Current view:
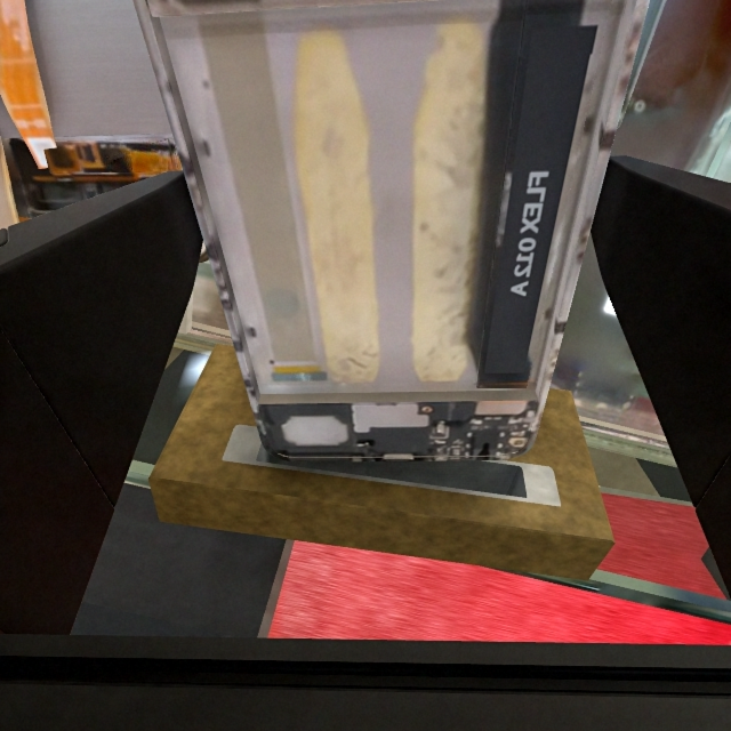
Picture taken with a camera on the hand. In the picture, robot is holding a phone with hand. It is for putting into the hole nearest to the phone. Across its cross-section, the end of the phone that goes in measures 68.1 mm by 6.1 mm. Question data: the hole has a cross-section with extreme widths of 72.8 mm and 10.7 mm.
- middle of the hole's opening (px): (392, 463)
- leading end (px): (396, 452)
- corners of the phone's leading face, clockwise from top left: (282, 444), (512, 442), (515, 461), (279, 462)
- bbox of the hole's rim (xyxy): [255, 431, 527, 498]
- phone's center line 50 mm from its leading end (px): (391, 296)
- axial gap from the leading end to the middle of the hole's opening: 7 mm
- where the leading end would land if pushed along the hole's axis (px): (392, 469)

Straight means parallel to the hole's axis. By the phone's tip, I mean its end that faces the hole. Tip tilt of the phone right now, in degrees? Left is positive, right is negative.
-8°

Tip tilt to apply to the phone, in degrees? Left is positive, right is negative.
+8°

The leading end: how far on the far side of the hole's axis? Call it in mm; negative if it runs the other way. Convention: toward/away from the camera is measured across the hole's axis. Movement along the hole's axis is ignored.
-2

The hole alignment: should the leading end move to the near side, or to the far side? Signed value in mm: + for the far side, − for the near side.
+2

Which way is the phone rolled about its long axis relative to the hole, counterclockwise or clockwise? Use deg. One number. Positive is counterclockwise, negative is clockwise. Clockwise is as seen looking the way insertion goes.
+4

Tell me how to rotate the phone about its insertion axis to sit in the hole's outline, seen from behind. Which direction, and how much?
Clockwise, 4 degrees

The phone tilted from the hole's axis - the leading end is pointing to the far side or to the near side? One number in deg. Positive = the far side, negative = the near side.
+4

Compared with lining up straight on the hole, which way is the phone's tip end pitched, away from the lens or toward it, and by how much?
Away from the lens, 4°
